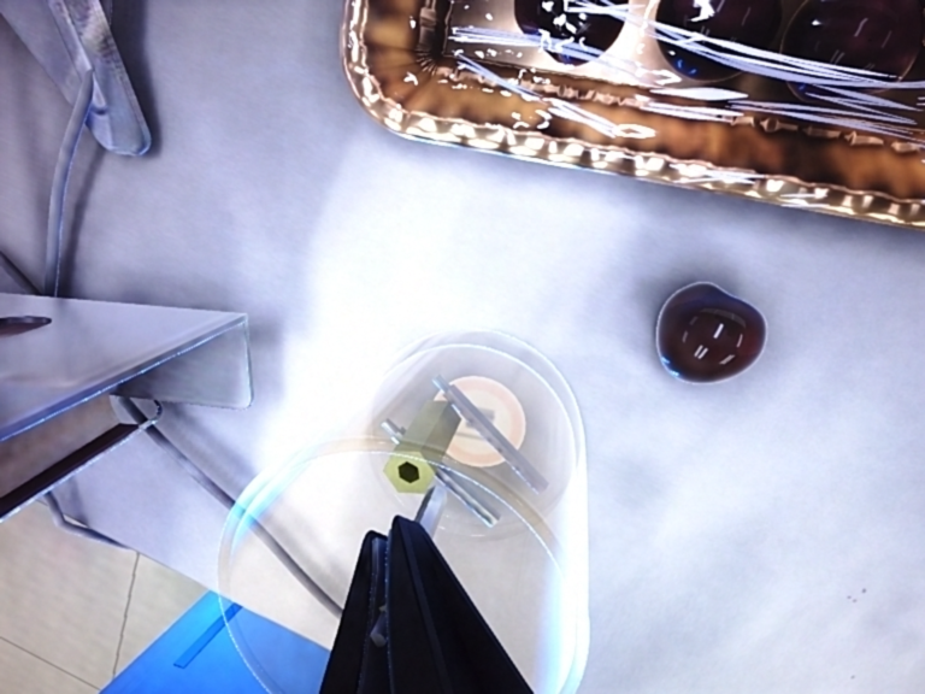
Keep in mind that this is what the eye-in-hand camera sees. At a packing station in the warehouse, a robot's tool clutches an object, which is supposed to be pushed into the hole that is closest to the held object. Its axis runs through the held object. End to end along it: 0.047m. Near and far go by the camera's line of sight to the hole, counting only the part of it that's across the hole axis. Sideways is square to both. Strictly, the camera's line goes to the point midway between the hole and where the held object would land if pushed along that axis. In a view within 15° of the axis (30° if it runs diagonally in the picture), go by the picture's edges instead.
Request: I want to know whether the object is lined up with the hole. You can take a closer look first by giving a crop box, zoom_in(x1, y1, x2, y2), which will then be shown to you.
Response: zoom_in(370, 410, 560, 600)
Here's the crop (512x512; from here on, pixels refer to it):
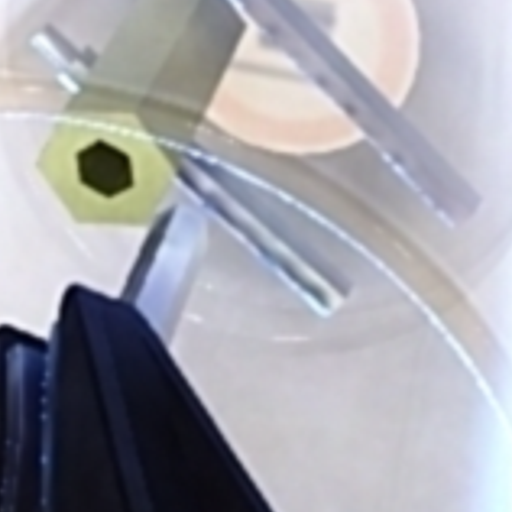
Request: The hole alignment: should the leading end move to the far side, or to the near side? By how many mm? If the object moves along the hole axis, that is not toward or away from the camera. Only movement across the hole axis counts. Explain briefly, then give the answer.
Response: Leading end at [182, 229], hole at [104, 169]
Gap along the axis ≈ 10.8 mm
Pushed straight in, it lands at [208, 171]
Its miss has a component of 46.1 px to the near side
Scale that way ≈ 8.5 px/mm
Offset = 46.1 / 8.5 = 5.4 mm
Final answer: Far side, 5.4 mm
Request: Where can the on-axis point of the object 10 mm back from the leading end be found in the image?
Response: [156, 291]
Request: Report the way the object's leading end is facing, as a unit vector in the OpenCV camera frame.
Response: [0.19, -0.32, 0.93]
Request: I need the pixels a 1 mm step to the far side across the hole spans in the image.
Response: 8.4
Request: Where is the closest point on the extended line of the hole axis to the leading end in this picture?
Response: [72, 225]
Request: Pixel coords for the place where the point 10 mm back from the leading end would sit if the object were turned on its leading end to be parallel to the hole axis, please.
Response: [154, 289]
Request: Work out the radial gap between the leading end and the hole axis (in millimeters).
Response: 10.8 mm
